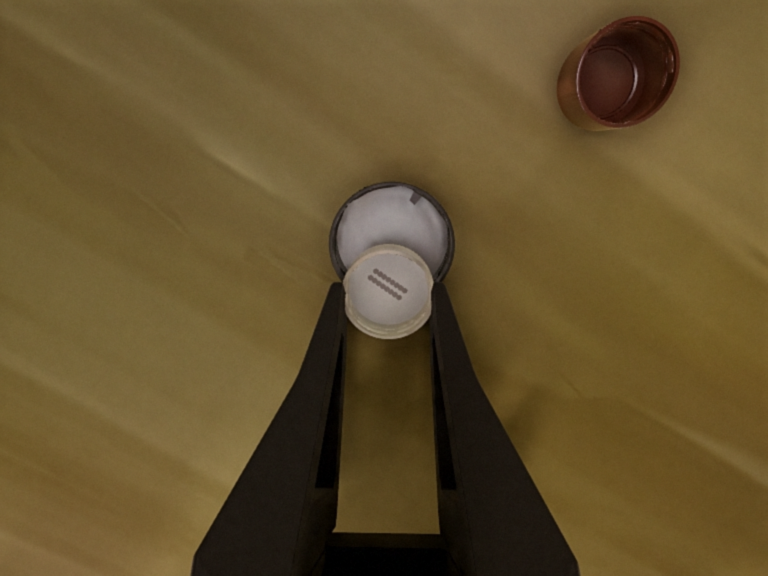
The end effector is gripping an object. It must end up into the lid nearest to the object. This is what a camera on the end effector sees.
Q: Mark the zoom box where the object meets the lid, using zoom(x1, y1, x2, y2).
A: zoom(250, 90, 530, 370)
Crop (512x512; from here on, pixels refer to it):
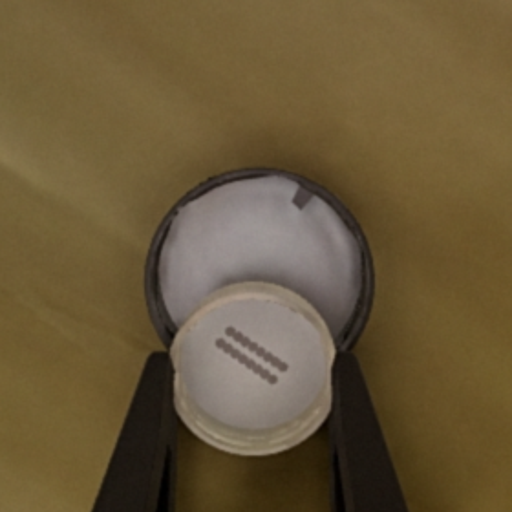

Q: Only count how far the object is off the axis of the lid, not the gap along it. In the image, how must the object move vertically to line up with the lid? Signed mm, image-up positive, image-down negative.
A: +13 mm
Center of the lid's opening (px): (258, 286)
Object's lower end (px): (253, 358)
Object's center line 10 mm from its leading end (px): (252, 375)
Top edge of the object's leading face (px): (254, 279)
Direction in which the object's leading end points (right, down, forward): [0.03, -0.30, 0.95]

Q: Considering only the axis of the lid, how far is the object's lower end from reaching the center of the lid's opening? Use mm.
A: Hard to tell from nearly end-on: probably 0 to 9 mm. A side view would help.
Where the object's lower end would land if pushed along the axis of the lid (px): (254, 355)
